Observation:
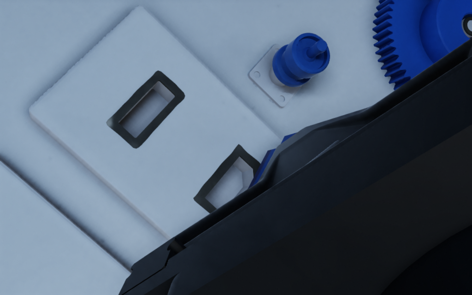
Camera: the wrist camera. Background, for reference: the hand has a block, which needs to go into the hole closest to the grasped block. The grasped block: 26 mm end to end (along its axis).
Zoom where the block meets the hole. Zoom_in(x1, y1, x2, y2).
zoom_in(190, 110, 350, 270)
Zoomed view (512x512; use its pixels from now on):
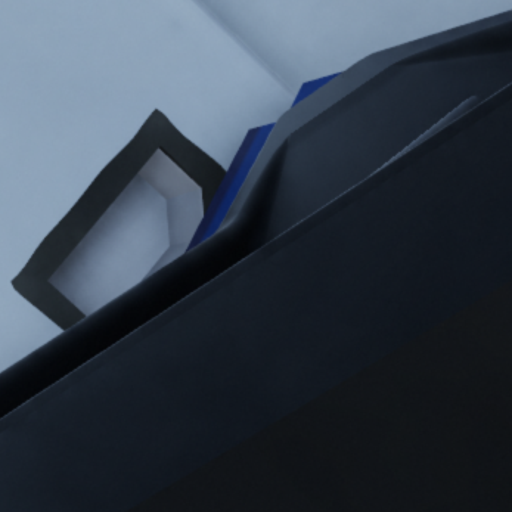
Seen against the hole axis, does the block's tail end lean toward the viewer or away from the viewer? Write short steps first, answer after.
If it were straight, the block would be seen about 23° from end-on
It's seen about 35° from end-on
Its tail end leans 35 - 23 = 12° away from the viewer, so its leading end points toward the viewer
So: away
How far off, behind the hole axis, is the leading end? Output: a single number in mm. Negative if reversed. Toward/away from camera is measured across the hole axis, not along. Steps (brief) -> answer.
Leading end at (243, 216), hole at (139, 245)
Gap along the axis ≈ 4.3 mm
Pushed straight in, it lands at (227, 220)
Its miss has a component of 91.1 px away from the viewer
Scale that way ≈ 9.12 px/mm
Offset = 91.1 / 9.12 = 10.0 mm
So: 10.0
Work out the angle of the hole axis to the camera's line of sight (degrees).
20°
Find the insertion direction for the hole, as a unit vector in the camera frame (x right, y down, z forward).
[-0.33, 0.15, 0.93]
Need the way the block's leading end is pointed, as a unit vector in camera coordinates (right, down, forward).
[-0.52, 0.16, 0.84]
